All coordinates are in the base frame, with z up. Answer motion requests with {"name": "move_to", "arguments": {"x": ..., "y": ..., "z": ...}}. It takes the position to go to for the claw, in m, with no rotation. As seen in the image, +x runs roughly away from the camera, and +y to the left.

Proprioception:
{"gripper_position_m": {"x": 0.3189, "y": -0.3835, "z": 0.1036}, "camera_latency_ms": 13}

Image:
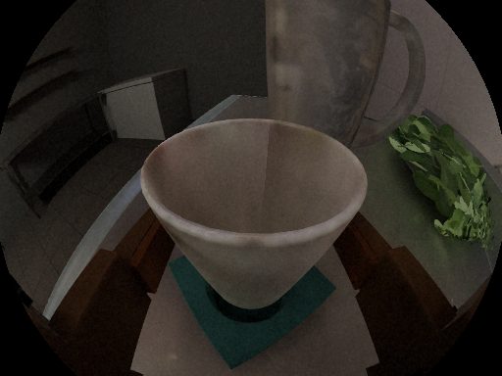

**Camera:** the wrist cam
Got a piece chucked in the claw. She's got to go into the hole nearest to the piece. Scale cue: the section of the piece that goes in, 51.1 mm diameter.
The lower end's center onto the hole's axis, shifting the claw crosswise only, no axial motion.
{"name": "move_to", "arguments": {"x": 0.3186, "y": -0.3820, "z": 0.1036}}
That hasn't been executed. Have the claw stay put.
{"name": "move_to", "arguments": {"x": 0.3189, "y": -0.3835, "z": 0.1036}}
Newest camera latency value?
13 ms
